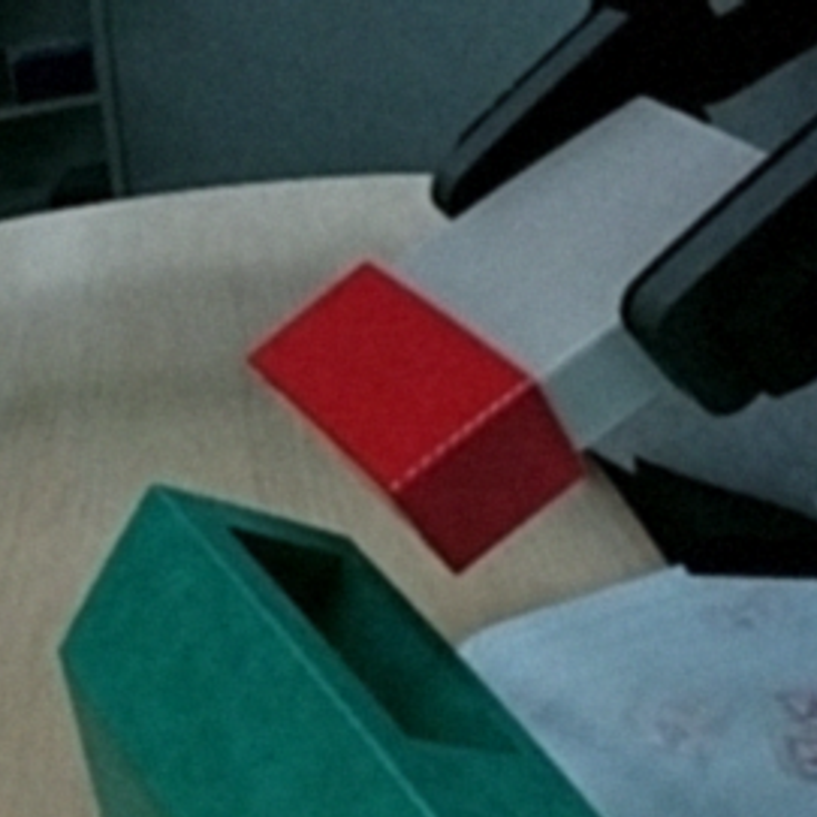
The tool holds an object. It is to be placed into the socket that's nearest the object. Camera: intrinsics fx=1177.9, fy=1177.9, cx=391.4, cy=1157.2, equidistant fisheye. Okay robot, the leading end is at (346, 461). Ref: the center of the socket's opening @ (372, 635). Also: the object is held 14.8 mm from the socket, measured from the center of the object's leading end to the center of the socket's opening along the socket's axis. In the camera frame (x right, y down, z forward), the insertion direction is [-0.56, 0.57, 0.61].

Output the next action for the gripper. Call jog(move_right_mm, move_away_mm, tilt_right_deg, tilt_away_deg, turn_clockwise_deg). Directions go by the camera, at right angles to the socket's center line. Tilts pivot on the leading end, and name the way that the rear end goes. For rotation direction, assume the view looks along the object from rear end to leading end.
jog(15.0, -7.8, -14, -15, -5)
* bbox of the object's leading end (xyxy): [241, 357, 458, 580]
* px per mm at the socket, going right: 8.2
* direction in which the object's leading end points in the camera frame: [-0.75, 0.58, 0.31]
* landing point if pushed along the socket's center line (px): (282, 554)
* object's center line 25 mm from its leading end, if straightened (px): (465, 300)
